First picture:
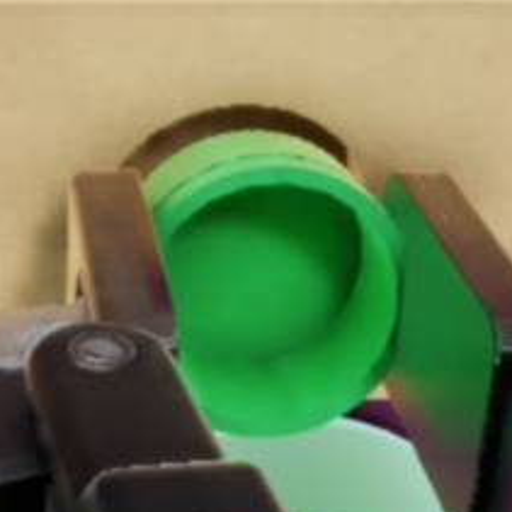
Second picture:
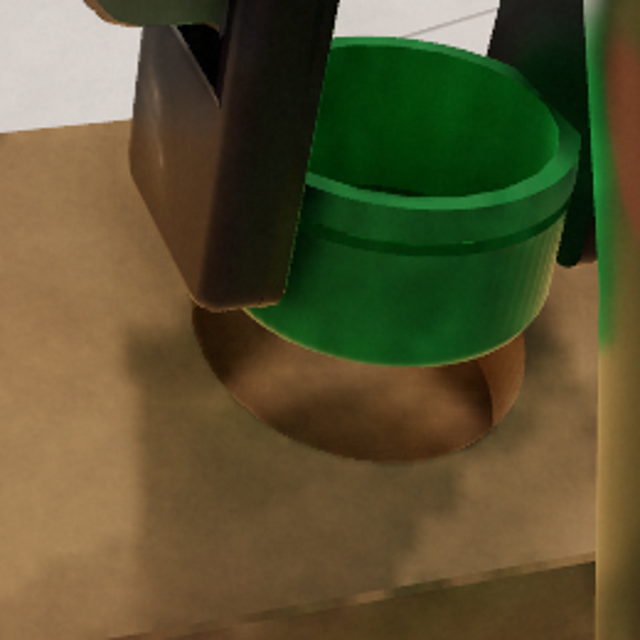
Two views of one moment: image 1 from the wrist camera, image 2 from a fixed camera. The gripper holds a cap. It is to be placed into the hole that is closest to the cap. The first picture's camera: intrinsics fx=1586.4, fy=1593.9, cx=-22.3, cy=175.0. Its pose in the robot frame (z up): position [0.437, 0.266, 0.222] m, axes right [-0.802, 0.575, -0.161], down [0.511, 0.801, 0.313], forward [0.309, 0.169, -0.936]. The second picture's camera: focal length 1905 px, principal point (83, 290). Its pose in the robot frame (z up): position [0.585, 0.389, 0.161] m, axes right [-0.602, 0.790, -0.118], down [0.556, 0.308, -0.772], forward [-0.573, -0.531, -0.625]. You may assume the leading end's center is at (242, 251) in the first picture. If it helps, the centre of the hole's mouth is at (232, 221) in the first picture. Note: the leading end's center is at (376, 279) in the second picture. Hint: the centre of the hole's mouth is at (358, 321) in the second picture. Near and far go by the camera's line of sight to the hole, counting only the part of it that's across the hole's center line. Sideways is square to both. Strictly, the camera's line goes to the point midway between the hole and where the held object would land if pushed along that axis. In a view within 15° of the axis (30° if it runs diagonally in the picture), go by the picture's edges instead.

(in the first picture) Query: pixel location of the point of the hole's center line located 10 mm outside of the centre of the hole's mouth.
(246, 273)
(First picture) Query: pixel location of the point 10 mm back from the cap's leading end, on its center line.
(258, 283)
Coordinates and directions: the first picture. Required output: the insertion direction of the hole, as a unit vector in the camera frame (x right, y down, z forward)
[-0.03, -0.55, 0.84]
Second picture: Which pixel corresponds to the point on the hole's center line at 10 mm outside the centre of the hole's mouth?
(386, 249)
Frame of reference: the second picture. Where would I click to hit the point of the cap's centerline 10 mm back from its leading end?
(392, 182)
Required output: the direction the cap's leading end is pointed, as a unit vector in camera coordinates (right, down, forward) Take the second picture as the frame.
[-0.04, 0.82, 0.56]
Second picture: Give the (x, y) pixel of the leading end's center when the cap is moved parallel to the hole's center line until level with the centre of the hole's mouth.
(360, 321)
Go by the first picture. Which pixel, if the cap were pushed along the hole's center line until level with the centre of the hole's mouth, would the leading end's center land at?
(233, 221)
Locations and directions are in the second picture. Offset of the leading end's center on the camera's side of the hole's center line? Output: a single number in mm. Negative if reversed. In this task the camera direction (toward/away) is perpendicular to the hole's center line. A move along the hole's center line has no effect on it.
-0.1
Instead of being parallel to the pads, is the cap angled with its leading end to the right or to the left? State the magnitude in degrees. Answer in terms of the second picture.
0°
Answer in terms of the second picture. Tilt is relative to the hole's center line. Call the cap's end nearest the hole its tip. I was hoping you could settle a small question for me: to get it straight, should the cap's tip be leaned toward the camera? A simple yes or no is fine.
No
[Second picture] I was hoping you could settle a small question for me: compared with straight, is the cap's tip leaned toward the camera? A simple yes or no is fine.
Yes
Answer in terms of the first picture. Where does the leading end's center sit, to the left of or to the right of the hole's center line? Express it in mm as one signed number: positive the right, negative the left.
0.2
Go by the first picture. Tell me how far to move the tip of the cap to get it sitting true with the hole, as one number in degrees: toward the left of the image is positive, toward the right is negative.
-4°
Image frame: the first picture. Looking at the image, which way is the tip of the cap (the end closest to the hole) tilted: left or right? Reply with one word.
left
